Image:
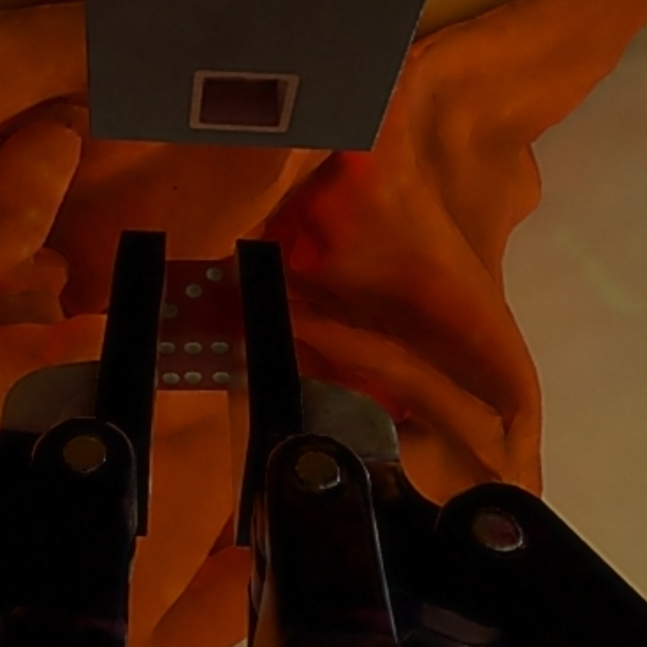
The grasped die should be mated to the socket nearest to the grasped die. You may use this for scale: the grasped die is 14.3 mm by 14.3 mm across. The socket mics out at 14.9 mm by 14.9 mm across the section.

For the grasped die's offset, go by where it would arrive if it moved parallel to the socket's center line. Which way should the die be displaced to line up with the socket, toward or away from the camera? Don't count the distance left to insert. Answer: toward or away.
toward

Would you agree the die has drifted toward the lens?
No

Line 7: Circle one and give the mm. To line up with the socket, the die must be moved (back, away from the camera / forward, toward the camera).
Forward, toward the camera, 2.6 mm

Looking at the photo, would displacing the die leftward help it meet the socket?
No

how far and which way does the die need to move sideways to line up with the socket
8.4 mm right

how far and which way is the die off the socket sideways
8.4 mm left

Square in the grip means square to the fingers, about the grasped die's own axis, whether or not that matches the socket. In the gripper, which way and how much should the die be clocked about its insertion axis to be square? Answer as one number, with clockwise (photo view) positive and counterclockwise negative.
6°

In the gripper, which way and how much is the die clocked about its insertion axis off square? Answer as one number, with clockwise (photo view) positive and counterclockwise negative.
-6°

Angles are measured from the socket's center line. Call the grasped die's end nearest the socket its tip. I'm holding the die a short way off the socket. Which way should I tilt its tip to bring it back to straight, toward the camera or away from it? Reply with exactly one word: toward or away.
toward

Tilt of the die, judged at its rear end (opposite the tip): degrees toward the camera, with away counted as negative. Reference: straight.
15°

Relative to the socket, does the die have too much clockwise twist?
No.

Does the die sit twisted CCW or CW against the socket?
It sits twisted 6° CCW.

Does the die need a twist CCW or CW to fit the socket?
It needs a 6° twist CW.
